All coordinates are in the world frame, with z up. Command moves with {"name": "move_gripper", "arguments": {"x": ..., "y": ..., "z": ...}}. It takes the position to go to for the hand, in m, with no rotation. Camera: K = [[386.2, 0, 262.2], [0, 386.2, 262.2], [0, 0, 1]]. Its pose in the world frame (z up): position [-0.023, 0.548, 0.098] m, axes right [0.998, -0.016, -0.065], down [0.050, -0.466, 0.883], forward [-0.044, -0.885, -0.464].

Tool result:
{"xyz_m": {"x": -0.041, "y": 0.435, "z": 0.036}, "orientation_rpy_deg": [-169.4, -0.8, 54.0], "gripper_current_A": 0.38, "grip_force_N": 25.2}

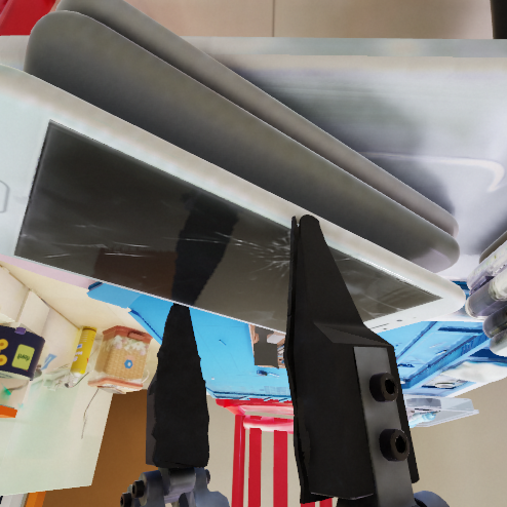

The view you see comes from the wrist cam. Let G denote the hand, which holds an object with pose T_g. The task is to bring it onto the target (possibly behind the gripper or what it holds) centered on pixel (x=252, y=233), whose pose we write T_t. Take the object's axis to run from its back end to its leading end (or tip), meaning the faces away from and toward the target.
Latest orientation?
[-169.4, -0.8, 54.0]
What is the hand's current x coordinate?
-0.041 m
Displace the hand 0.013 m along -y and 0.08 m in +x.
{"name": "move_gripper", "arguments": {"x": 0.039, "y": 0.422, "z": 0.036}}
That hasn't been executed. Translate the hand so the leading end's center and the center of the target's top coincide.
{"name": "move_gripper", "arguments": {"x": -0.037, "y": 0.430, "z": 0.022}}
